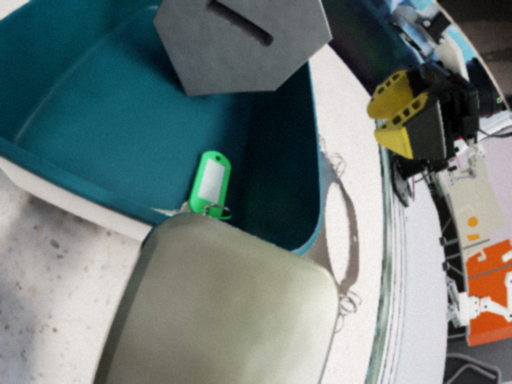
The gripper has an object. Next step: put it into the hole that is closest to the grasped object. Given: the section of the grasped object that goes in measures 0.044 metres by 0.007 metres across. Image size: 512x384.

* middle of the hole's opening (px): (239, 22)
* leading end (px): (265, 242)
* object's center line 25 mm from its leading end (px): (227, 359)
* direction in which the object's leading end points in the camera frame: [0.29, -0.82, 0.49]
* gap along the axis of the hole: 121.1 mm
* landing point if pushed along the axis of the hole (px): (281, 25)
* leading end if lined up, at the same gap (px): (157, 227)
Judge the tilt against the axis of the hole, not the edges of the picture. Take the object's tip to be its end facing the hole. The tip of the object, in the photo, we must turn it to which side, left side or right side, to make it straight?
left
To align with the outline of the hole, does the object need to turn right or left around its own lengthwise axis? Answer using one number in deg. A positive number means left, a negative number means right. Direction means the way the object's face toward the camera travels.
-12
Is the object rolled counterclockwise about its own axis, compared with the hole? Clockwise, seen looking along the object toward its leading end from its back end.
yes
